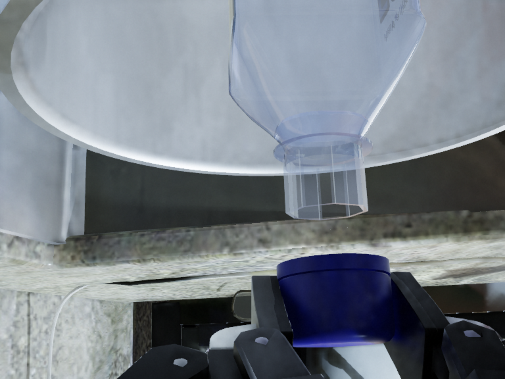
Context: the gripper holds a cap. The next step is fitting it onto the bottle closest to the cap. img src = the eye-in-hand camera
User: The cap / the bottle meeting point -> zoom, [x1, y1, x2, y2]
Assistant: [150, 109, 420, 379]
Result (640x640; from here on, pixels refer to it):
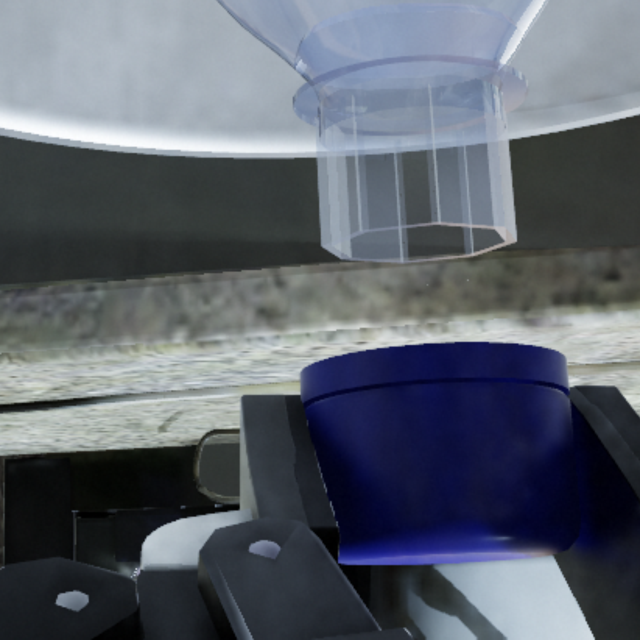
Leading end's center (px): [431, 368]
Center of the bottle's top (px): [419, 244]
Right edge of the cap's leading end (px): [566, 360]
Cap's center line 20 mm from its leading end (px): [444, 541]
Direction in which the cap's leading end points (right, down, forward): [-0.03, -0.95, 0.31]
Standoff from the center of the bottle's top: 18.4 mm
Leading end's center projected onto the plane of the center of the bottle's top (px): [421, 218]
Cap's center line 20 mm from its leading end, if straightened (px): [443, 541]
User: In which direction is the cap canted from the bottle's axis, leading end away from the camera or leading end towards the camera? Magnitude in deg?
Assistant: Away, 3°
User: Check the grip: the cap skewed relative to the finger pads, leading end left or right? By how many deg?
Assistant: 0°
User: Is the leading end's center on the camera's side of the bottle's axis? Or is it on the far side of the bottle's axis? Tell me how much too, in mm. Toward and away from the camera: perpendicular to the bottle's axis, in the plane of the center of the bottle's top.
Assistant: Camera's side, 15.3 mm
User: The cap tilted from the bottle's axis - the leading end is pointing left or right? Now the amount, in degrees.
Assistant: 0°
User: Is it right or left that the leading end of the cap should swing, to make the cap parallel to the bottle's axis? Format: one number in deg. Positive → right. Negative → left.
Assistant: 0
